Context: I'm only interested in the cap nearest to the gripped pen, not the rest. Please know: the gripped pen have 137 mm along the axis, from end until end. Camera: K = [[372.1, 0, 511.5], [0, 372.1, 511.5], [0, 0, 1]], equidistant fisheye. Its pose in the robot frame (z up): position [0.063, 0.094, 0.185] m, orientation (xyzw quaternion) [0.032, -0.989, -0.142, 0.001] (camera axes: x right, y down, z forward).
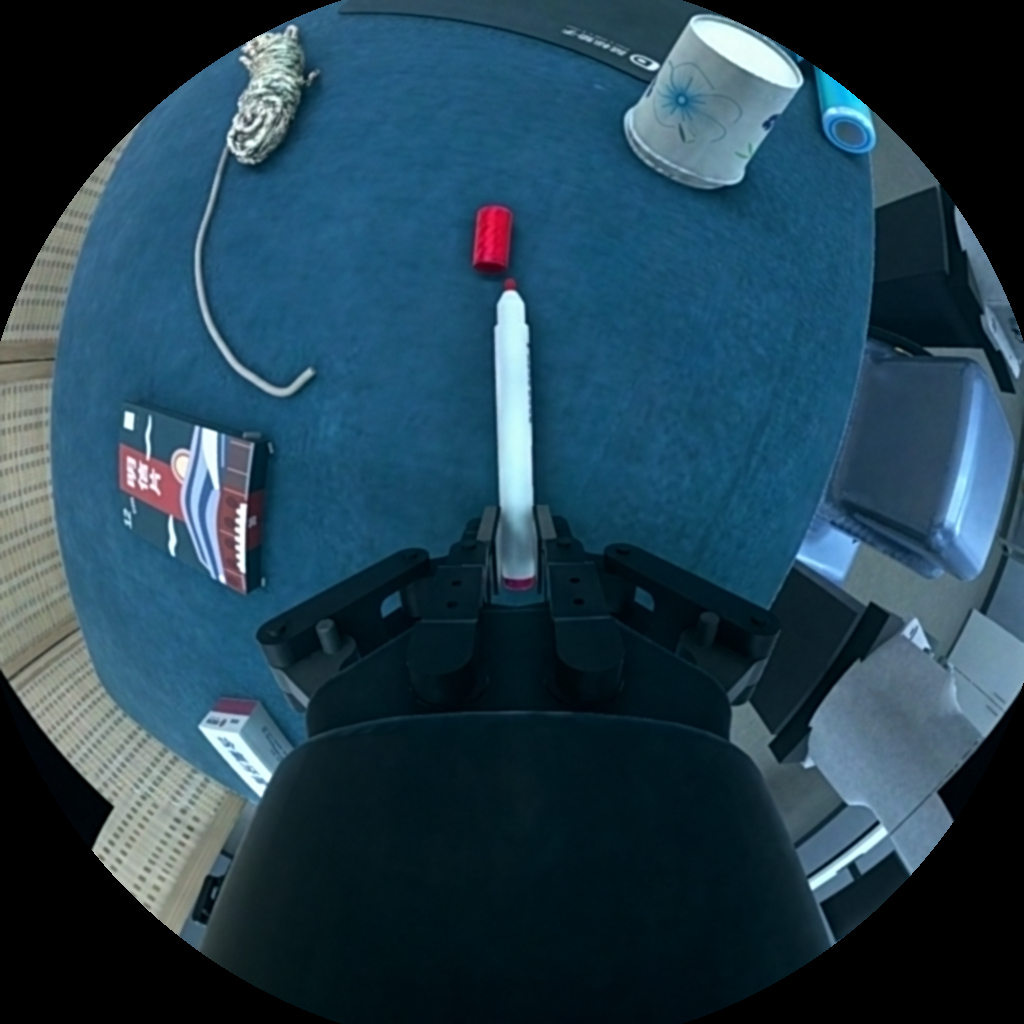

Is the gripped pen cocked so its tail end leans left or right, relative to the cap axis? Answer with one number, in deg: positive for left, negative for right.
-4.7
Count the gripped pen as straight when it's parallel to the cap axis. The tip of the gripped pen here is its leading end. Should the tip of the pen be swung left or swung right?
It should be swung right.
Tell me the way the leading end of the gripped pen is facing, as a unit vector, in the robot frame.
[0.09, -0.98, -0.15]
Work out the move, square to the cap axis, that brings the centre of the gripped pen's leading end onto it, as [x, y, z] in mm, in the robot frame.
[9.7, 0.0, -4.8]
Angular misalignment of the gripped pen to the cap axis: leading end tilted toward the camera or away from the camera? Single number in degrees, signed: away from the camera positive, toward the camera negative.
9.3
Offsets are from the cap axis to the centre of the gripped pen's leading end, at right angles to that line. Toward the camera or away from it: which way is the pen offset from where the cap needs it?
Toward
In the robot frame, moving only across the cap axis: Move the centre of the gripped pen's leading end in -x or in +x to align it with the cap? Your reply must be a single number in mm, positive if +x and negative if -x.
10
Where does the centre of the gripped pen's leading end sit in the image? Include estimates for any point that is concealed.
(509, 279)
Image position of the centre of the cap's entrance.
(490, 268)
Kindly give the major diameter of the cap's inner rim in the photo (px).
29
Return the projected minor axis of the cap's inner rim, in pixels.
10
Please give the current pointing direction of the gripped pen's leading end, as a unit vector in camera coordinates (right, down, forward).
[-0.03, -0.99, -0.13]
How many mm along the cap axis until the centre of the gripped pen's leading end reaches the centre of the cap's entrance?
7 mm
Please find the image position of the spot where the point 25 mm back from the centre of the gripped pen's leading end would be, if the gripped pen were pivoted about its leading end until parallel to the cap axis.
(506, 331)
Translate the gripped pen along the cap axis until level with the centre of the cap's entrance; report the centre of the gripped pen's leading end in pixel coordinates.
(511, 265)
